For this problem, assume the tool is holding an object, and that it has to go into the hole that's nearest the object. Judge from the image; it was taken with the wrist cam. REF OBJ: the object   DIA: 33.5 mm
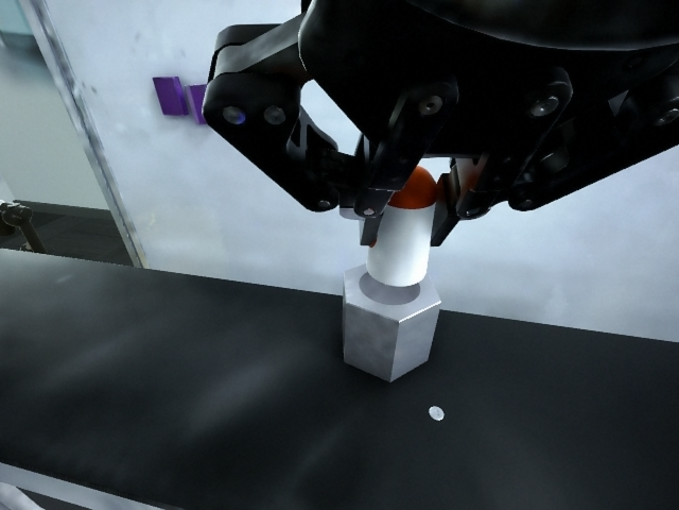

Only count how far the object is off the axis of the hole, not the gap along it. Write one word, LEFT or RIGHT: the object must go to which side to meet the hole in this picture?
LEFT
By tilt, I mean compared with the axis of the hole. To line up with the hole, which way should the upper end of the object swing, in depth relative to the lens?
Away from the lens
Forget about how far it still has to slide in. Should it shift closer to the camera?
Yes
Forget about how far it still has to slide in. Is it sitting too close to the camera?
No
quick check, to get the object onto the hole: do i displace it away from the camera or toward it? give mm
toward the camera, 6 mm
